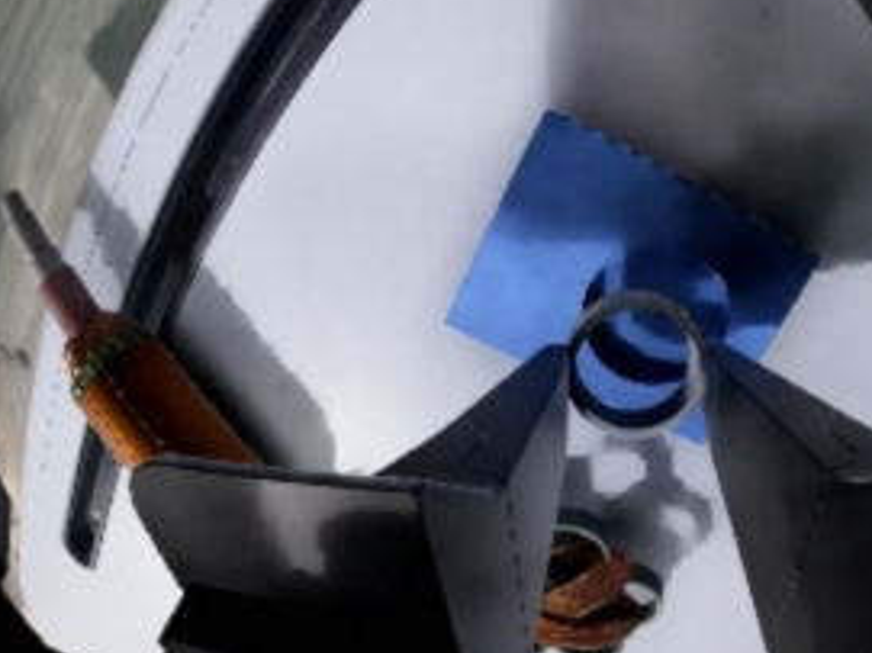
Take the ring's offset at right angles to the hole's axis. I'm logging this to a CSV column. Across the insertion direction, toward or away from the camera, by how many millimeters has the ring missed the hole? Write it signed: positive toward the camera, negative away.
-4.5
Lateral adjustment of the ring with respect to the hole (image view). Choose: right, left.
Right
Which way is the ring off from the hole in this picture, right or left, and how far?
Left, 6.1 mm
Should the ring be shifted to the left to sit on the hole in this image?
No
